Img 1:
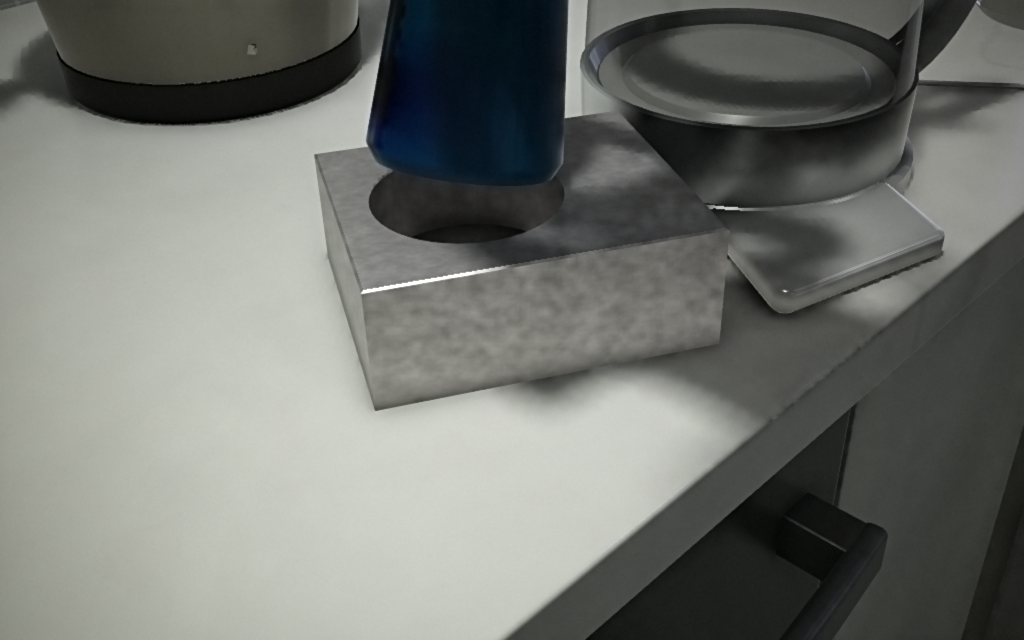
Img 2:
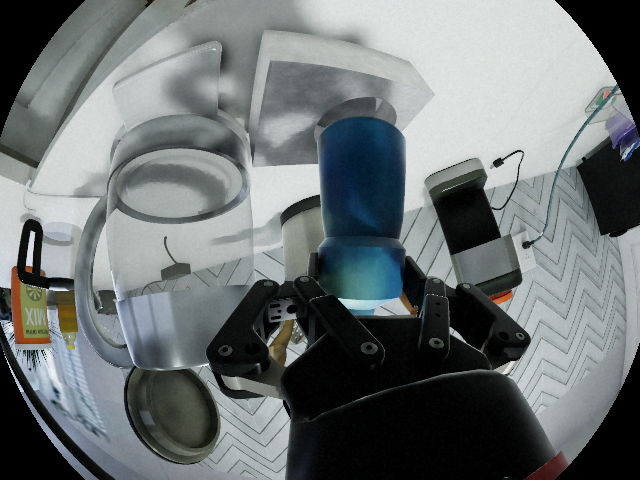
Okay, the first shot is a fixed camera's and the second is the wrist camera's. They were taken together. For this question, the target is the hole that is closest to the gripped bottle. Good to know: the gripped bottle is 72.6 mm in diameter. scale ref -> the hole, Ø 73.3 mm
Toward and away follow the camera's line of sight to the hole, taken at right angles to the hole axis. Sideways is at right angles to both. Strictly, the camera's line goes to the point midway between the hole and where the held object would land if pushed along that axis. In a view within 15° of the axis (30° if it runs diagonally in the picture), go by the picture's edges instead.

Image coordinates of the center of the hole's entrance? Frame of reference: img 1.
[466, 195]
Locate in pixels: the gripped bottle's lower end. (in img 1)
[463, 165]
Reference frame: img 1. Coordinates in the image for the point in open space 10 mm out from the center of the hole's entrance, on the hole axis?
[465, 170]
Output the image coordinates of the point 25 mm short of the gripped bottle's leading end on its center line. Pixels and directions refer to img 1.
[470, 97]
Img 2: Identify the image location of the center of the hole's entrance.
[356, 128]
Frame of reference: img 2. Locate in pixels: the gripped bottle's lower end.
[361, 139]
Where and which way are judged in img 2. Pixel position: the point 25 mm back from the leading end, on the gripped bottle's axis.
[362, 166]
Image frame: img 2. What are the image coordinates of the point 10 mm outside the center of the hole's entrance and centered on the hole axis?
[360, 137]
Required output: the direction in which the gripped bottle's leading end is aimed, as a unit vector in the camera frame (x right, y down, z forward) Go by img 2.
[0.04, -0.99, 0.09]
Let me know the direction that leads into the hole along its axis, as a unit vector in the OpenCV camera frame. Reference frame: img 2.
[-0.23, -0.95, 0.23]
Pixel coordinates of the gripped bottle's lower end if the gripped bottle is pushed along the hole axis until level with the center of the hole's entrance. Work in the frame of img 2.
[357, 128]
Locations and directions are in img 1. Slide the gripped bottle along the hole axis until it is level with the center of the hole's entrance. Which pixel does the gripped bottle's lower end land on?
[464, 195]
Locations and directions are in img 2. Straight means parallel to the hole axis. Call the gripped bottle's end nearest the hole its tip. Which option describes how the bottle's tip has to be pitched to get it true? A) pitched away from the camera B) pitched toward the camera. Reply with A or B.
A
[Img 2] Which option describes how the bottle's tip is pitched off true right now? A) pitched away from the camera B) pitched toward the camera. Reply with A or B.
B
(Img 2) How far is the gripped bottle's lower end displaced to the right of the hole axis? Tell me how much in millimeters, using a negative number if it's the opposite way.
0
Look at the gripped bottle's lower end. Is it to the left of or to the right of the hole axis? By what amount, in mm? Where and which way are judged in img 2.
0 mm
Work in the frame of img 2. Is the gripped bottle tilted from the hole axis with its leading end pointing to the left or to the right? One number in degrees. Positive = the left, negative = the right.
-18
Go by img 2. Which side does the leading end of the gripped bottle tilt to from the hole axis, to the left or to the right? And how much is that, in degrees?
18° right
